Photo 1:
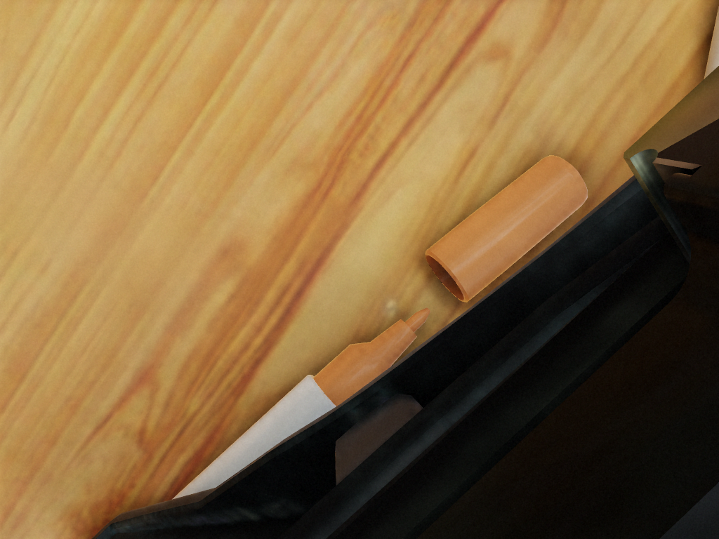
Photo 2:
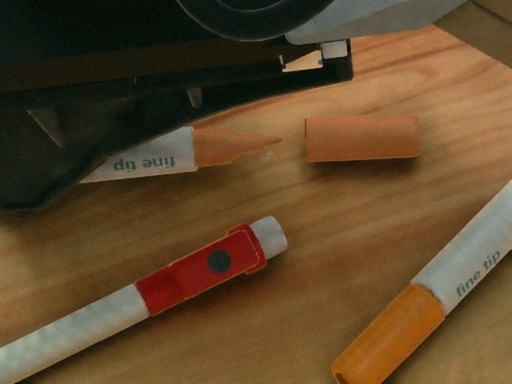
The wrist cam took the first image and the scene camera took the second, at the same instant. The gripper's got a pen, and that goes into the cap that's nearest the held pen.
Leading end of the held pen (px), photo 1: [428, 309]
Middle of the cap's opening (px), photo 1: [444, 277]
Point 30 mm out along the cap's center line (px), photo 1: [320, 379]
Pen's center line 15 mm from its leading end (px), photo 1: [368, 364]
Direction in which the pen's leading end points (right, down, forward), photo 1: [0.74, -0.67, 0.07]
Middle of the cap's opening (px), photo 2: [306, 139]
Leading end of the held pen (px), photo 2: [281, 139]
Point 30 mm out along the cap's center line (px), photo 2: [197, 143]
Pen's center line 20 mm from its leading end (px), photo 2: [209, 146]
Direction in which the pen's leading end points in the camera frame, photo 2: [0.99, -0.10, -0.06]
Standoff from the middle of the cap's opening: 0.006 m
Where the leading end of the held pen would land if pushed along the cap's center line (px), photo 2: [305, 138]
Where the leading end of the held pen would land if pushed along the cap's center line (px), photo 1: [455, 287]
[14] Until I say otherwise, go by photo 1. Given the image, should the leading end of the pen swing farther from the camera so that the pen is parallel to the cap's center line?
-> Yes
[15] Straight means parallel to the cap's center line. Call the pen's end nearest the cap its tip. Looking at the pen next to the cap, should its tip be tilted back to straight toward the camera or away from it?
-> Its tip should be tilted back away from the camera.
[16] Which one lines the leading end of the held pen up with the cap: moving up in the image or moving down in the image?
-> Up
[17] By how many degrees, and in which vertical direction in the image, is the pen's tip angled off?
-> 3° up
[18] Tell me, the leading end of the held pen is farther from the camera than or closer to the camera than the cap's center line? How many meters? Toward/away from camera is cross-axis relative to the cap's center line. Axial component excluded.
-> 0.002 m closer
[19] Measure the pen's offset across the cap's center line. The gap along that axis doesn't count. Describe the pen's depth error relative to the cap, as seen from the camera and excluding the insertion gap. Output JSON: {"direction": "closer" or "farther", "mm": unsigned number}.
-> {"direction": "closer", "mm": 2}
